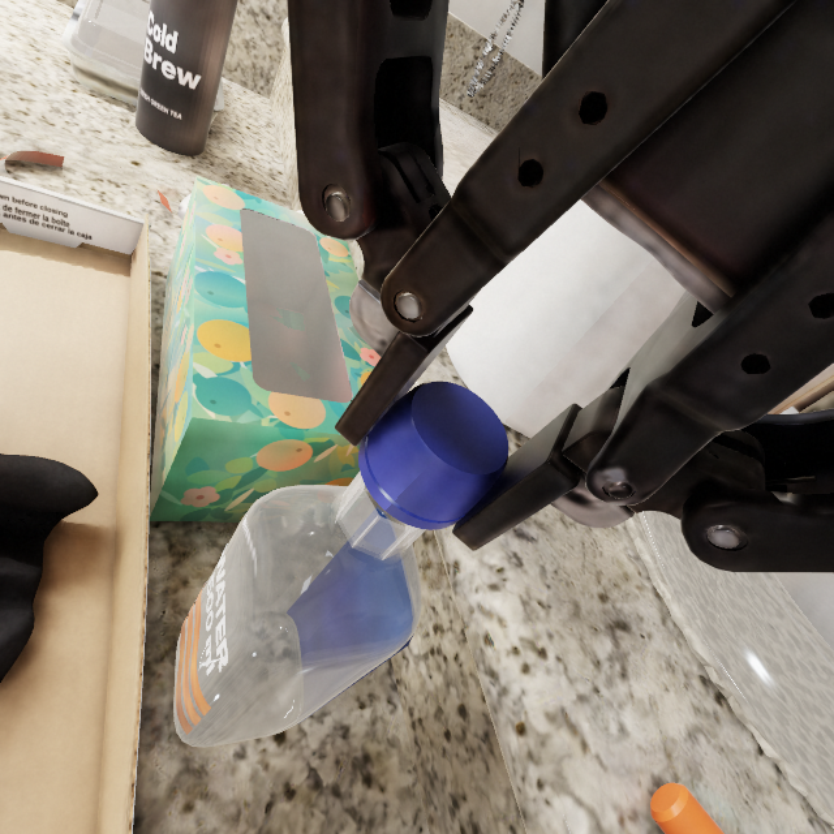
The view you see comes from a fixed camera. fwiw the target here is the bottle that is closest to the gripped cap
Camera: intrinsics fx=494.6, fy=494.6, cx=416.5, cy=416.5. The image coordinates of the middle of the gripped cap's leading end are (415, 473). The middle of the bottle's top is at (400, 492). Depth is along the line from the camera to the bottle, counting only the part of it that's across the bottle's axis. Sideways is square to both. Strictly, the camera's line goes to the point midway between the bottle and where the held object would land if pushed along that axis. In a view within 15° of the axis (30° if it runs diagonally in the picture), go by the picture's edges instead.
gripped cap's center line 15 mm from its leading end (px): (446, 440)
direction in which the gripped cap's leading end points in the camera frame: [-0.47, 0.57, 0.68]
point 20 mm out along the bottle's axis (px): (434, 452)
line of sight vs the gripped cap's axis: 42.5°
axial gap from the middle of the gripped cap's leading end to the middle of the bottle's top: 19.4 mm
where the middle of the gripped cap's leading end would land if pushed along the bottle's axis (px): (381, 511)
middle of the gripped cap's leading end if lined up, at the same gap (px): (433, 454)
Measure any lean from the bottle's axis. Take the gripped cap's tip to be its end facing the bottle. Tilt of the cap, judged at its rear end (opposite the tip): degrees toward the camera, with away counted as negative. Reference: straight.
4.1°
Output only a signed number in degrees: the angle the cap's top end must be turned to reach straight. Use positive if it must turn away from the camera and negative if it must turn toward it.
4.1
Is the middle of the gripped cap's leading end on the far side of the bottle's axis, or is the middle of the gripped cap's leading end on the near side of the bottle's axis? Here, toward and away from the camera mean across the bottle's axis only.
near side
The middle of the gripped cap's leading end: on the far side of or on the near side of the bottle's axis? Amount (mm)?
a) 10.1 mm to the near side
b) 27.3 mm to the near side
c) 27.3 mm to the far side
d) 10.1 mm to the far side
a
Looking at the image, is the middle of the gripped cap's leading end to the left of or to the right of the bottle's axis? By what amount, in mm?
0.3 mm left
